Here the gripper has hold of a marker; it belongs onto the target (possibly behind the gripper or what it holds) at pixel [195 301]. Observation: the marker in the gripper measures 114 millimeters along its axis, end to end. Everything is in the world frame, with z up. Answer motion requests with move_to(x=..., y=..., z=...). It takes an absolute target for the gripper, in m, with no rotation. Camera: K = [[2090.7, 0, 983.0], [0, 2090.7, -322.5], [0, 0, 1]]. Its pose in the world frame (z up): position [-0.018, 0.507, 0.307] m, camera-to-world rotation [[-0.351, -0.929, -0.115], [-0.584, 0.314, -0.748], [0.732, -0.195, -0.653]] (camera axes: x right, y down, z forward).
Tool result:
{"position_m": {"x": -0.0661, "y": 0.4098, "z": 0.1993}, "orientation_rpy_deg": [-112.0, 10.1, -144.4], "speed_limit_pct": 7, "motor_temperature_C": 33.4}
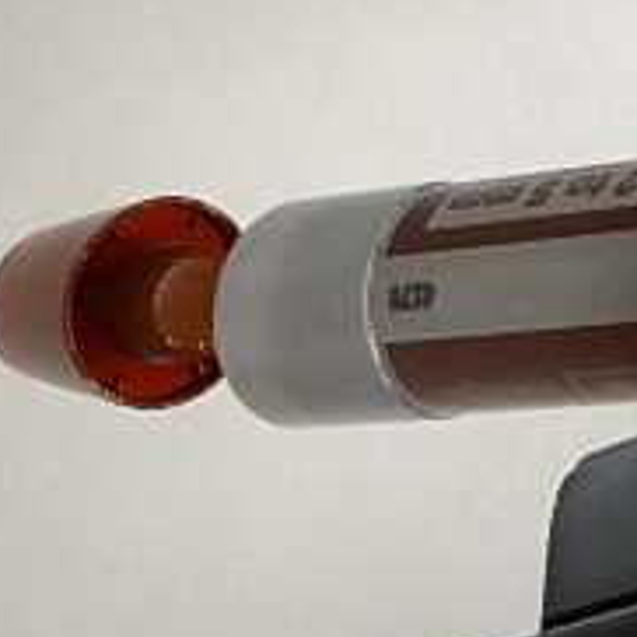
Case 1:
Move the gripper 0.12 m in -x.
move_to(x=-0.1861, y=0.4098, z=0.1993)
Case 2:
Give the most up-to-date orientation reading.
[-112.0, 10.1, -144.4]
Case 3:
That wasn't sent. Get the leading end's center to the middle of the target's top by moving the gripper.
move_to(x=-0.0669, y=0.4067, z=0.1756)
